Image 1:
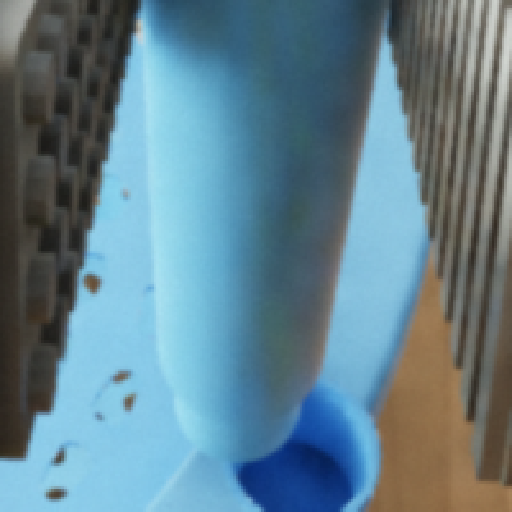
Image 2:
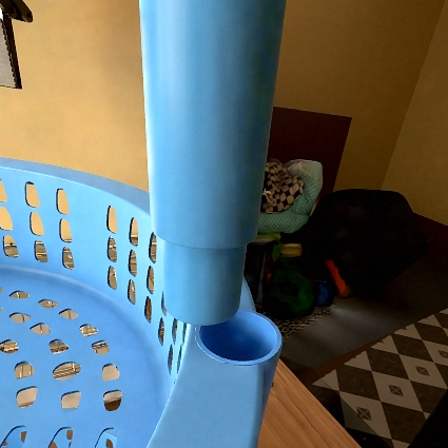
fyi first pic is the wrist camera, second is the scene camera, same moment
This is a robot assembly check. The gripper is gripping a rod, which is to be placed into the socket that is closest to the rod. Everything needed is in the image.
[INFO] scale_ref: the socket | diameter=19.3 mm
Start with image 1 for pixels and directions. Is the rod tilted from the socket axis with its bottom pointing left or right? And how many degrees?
0 degrees
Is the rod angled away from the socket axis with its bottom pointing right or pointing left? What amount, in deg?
0 degrees
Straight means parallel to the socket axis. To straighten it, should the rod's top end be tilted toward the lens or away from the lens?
Toward the lens, 3 degrees.
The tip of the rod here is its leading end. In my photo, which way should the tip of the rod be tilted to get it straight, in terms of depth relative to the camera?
Away from the camera
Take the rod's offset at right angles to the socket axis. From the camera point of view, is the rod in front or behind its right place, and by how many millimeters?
Behind, 3 mm
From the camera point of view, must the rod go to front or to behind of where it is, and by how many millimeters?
To front, 3 mm
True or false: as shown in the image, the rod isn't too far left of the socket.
False
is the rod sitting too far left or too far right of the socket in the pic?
too far left
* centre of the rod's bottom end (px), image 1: (237, 401)
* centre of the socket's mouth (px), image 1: (300, 449)
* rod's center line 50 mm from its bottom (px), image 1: (249, 219)
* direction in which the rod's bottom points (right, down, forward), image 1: [-0.03, 0.65, 0.76]
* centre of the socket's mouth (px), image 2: (238, 333)
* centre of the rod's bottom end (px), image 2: (202, 304)
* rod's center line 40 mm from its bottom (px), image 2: (210, 106)
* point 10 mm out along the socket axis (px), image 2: (243, 301)
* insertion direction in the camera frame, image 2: [-0.13, 0.83, 0.54]
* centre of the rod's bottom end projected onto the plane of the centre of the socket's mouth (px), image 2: (200, 335)
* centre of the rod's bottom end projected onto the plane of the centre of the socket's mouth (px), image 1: (236, 424)
